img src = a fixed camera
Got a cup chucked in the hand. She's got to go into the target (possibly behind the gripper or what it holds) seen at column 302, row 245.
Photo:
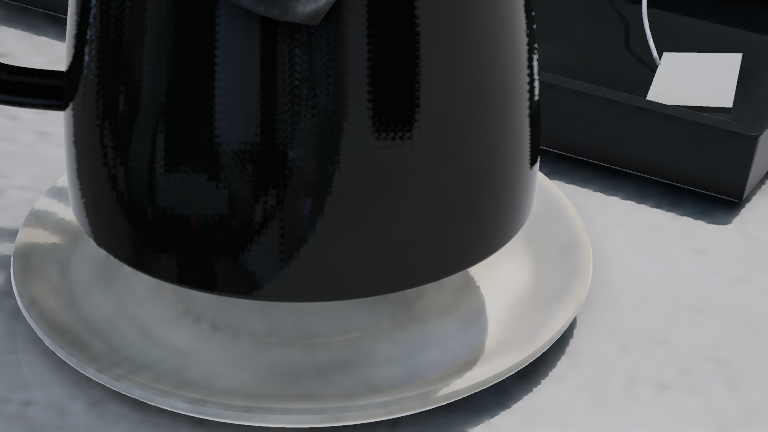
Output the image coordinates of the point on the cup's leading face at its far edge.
(302, 90)
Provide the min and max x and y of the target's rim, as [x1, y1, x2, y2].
[29, 114, 572, 403]
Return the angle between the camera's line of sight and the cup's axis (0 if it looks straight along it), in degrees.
63°
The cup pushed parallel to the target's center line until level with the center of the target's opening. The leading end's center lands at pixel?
(304, 287)
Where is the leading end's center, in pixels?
(303, 189)
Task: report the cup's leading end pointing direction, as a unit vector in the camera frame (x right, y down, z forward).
[-0.01, 0.88, 0.47]
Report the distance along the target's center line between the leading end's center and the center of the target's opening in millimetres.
22.2 mm
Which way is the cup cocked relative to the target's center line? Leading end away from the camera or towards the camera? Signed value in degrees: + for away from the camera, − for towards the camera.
-3
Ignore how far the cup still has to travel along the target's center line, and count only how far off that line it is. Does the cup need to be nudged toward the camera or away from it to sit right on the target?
Away from it
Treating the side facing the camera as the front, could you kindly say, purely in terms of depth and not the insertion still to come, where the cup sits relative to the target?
In front of it
